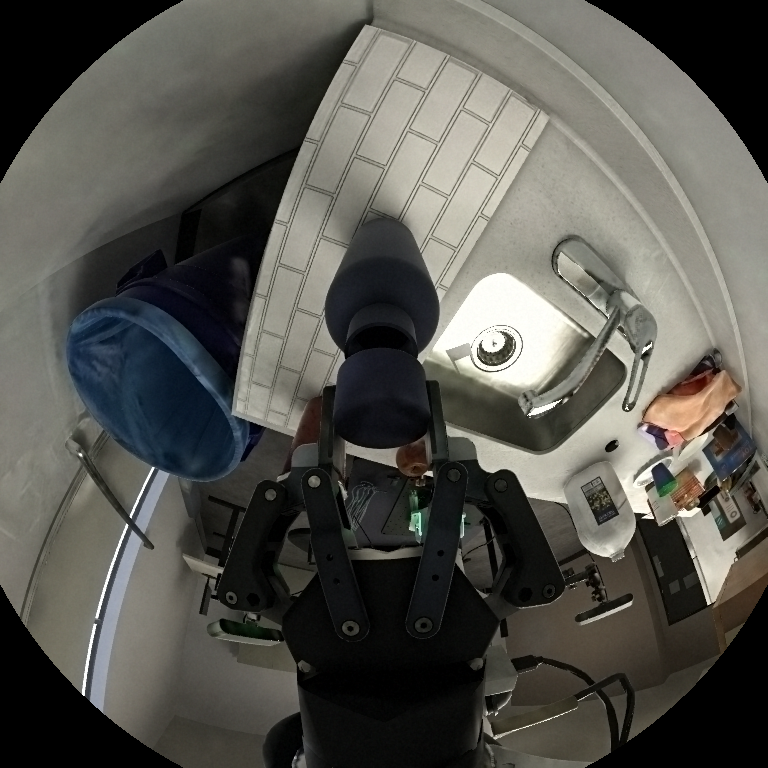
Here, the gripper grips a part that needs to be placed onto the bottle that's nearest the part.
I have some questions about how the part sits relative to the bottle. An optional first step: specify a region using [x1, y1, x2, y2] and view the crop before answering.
[280, 290, 480, 490]
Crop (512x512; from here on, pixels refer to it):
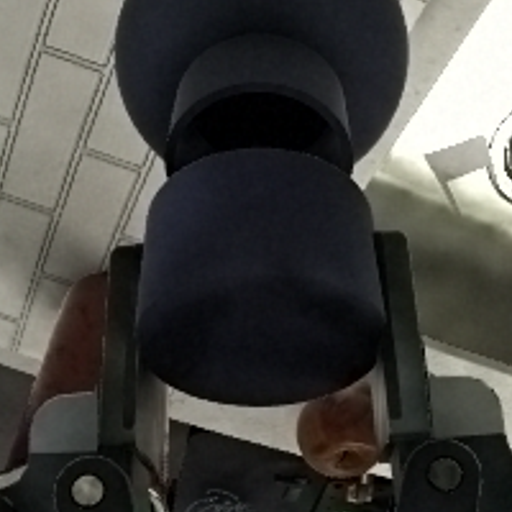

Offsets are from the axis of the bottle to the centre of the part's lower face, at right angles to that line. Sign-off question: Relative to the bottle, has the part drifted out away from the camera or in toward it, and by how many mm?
Out away from the camera, 6.9 mm

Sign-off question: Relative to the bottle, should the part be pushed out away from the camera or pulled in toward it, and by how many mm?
In toward the camera, 6.9 mm

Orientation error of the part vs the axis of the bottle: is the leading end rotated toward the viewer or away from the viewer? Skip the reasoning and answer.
toward

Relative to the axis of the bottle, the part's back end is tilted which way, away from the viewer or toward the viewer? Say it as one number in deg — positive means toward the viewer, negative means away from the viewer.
-11

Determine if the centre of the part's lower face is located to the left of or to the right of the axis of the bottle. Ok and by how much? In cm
0.04 cm right

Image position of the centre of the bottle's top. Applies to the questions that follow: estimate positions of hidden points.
(259,165)

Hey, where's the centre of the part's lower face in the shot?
(259,226)

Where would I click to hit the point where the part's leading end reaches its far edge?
(257,293)

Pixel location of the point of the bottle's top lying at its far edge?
(257,239)

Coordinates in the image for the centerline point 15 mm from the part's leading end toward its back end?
(260,291)

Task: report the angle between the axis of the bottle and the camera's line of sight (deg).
34

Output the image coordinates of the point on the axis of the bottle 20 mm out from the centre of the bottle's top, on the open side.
(257,231)

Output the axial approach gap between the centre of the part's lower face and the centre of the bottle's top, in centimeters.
1.01

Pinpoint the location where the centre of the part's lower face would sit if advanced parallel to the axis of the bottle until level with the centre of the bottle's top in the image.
(260,194)

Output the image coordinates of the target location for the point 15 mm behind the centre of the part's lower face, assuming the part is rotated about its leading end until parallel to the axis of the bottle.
(258,281)

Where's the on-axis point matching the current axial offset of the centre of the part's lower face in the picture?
(258,197)
